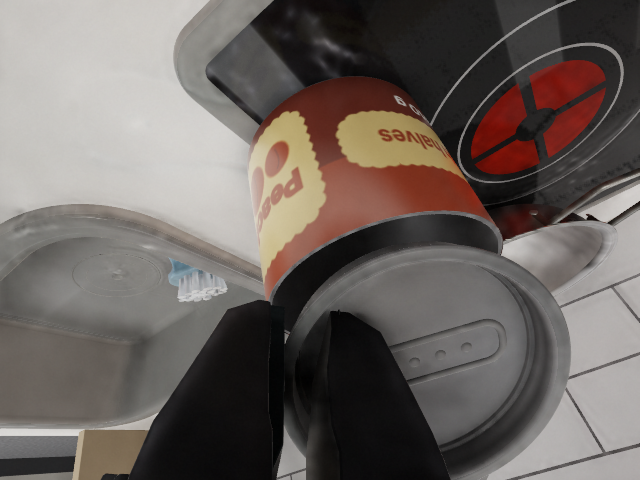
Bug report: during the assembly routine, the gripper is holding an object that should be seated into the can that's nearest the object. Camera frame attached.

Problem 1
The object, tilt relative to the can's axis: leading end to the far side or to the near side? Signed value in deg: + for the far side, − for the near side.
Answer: 36.2
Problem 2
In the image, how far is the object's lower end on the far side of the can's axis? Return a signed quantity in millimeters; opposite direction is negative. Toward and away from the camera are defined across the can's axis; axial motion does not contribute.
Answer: 0.6
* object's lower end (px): (412, 358)
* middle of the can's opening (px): (385, 290)
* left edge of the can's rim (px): (280, 326)
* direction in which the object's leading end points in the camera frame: [-0.06, -0.31, 0.95]
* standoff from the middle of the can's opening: 19.4 mm
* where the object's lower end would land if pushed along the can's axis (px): (387, 290)
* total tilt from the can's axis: 36.3°
